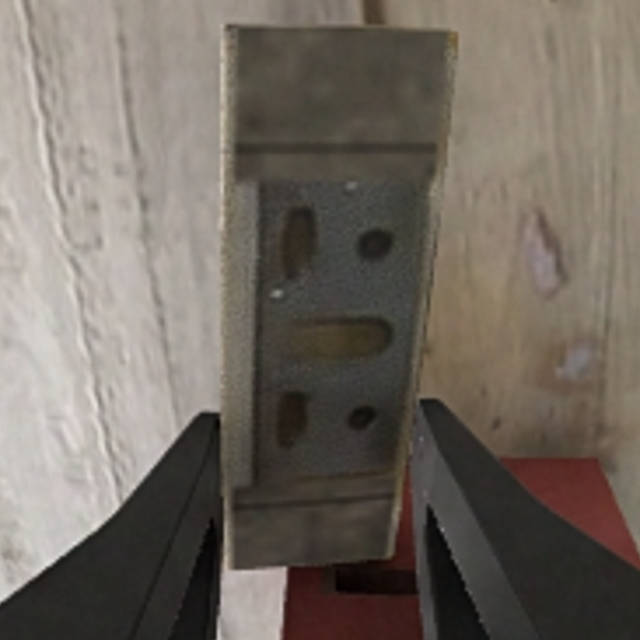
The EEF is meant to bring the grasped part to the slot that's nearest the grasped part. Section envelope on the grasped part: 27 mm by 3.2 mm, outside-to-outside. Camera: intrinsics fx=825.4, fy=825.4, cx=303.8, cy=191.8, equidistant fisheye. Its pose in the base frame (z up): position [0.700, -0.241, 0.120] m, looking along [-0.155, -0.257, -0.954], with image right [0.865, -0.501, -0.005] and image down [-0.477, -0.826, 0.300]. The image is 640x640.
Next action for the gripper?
Tilt the grasped part's tail end 3.6° further from the camera, pivoting on its leading end. Twist it 11.6° clockwise, as seen from its tail end. Shift the grasped part 19.3 mm to the right. Then slide it straight in.

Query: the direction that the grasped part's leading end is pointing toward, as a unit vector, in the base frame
[-0.54, -0.84, -0.06]

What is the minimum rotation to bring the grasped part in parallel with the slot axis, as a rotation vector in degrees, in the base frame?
[-3, 2, 0]

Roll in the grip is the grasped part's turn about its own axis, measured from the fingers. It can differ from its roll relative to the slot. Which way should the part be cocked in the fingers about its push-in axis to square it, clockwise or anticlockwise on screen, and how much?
clockwise, 8.9°

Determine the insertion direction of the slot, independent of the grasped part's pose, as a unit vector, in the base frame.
[-0.55, -0.84, 0.00]
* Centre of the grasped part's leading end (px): x=308, y=559
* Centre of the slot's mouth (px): x=429, y=583
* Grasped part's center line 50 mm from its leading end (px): x=327, y=280
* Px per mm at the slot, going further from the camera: 4.3
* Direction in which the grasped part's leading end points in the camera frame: [-0.05, 0.93, 0.36]
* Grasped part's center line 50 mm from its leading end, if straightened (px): x=329, y=270
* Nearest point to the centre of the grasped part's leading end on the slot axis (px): x=430, y=577
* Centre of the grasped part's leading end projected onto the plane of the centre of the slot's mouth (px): x=307, y=565
